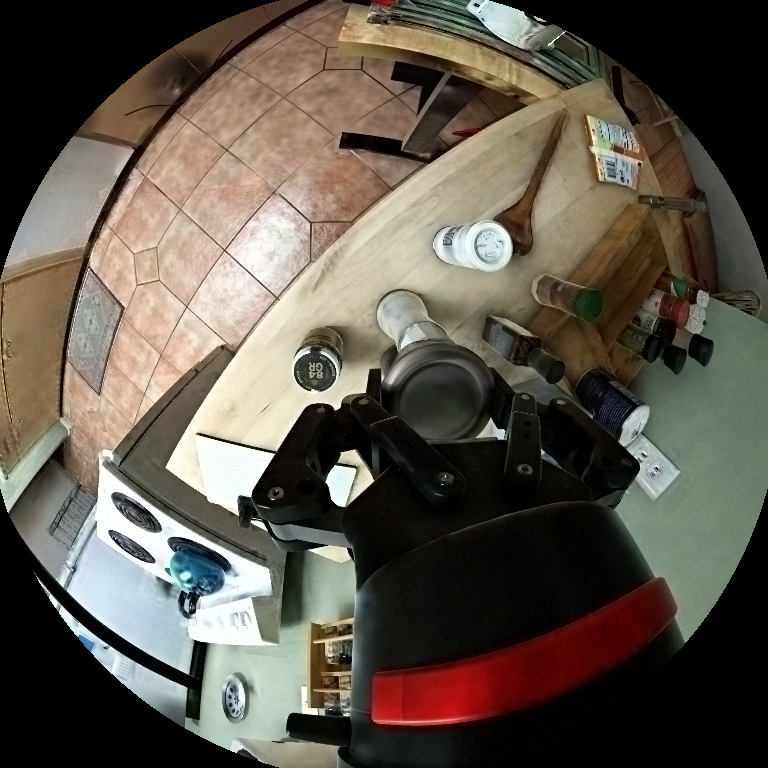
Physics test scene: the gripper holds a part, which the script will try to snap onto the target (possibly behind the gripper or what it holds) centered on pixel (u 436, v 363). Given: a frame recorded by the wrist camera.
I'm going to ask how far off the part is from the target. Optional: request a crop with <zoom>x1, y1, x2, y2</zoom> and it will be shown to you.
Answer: <zoom>330, 270, 510, 450</zoom>
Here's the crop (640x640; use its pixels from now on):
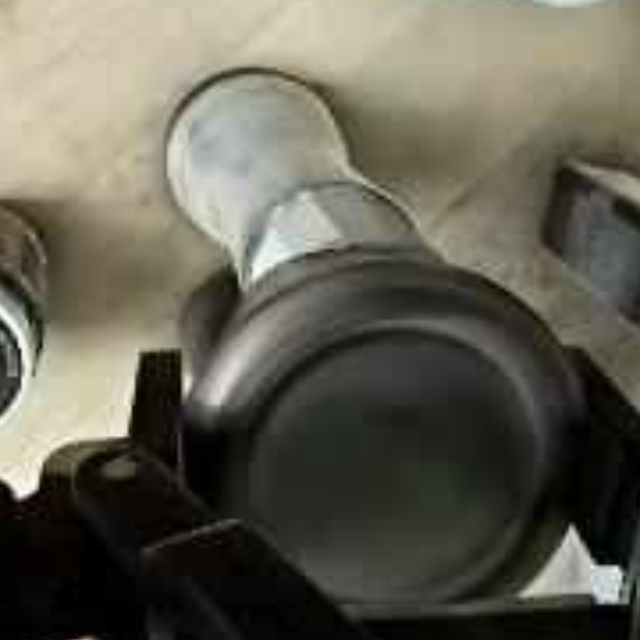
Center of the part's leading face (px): [334, 363]
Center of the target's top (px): [377, 334]
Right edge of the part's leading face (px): [449, 362]
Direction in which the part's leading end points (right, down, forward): [-0.01, -0.32, 0.95]
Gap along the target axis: 8.2 mm
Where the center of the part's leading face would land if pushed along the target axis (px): [325, 347]
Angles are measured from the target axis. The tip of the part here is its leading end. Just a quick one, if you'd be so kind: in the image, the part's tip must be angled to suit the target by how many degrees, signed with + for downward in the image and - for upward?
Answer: -9°
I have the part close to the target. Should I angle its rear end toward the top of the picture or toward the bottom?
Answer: Bottom
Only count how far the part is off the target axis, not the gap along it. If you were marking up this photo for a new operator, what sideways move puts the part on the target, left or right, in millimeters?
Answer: Right, 11.2 mm
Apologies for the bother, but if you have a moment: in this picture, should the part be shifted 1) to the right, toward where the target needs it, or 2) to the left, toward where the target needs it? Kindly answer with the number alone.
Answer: 1
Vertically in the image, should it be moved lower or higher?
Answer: Higher
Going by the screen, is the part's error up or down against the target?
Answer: The error is down on the screen.
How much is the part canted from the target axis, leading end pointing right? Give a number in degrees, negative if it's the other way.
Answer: 6
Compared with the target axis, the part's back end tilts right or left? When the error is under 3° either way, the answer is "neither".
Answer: Left
